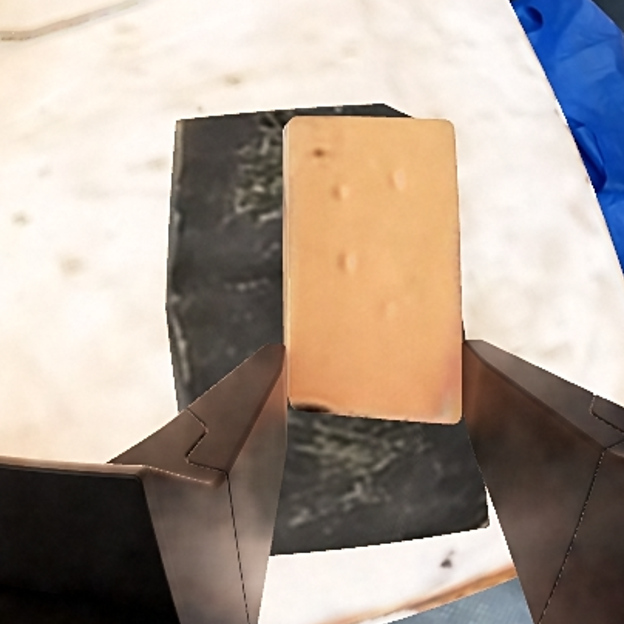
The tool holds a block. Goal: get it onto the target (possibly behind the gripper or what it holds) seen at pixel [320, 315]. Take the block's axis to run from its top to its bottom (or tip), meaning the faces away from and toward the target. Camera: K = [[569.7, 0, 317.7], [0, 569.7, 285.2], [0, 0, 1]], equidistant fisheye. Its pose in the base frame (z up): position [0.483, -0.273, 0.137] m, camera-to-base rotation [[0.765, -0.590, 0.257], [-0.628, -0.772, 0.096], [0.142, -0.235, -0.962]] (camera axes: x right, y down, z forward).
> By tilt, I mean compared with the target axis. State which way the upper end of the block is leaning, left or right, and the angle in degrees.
Left, 4 degrees
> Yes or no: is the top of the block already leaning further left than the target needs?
yes
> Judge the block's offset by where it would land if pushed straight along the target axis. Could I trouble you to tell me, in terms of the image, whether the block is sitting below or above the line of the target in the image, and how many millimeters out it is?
Above, 9.8 mm
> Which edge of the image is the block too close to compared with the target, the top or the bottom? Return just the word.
top
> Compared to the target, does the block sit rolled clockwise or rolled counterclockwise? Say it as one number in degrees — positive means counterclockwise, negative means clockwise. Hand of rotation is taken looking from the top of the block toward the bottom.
-5
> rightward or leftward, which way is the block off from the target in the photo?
rightward
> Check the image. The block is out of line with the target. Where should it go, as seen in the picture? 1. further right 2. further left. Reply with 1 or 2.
2
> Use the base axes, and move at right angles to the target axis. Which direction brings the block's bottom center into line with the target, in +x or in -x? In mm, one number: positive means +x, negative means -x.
-12.3
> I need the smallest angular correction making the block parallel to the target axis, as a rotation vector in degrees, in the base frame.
[-5, 9, 0]
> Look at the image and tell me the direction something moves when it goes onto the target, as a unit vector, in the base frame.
[0.00, 0.00, -1.00]
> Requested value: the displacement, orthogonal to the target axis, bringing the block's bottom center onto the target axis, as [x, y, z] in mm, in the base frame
[-12.3, -2.7, 0.0]
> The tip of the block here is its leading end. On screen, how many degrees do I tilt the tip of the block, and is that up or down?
9°, down
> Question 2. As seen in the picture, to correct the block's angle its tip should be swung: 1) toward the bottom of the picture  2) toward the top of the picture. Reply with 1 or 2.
1
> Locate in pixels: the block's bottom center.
(363, 261)
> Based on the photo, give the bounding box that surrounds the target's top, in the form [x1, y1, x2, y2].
[158, 102, 493, 573]
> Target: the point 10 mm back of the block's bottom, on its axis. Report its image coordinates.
(370, 255)
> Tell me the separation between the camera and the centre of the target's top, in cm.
12.9 cm
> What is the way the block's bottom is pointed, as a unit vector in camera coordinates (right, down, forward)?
[-0.07, 0.08, 0.99]
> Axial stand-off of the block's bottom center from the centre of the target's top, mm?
Hard to tell when looking along the axis: probably 0 to 14 mm. A side view would settle it.
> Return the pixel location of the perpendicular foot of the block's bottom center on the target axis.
(327, 305)
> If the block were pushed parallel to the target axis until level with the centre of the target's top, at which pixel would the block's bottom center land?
(353, 274)
